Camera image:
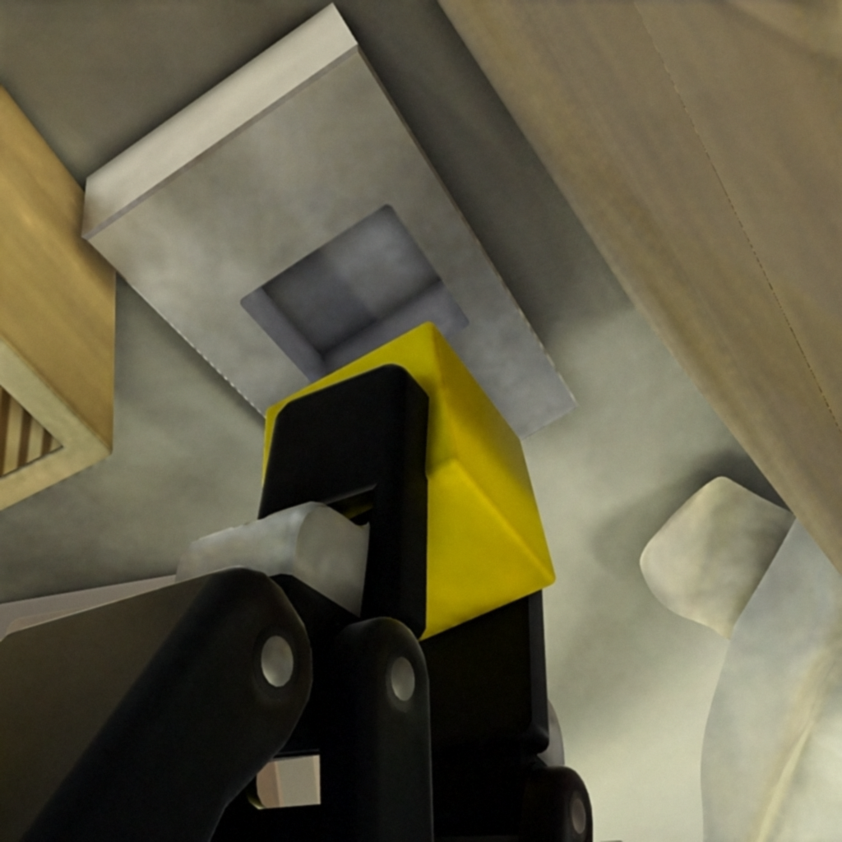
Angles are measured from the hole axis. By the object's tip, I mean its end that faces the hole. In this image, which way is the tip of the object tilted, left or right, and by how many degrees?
Right, 9 degrees
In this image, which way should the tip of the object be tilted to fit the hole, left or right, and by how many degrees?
Left, 9 degrees
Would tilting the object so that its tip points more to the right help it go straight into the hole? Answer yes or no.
no
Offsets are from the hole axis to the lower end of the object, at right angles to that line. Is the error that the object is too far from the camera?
Yes
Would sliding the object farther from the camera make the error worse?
Yes
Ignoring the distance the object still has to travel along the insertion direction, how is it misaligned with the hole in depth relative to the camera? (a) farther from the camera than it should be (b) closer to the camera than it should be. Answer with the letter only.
a
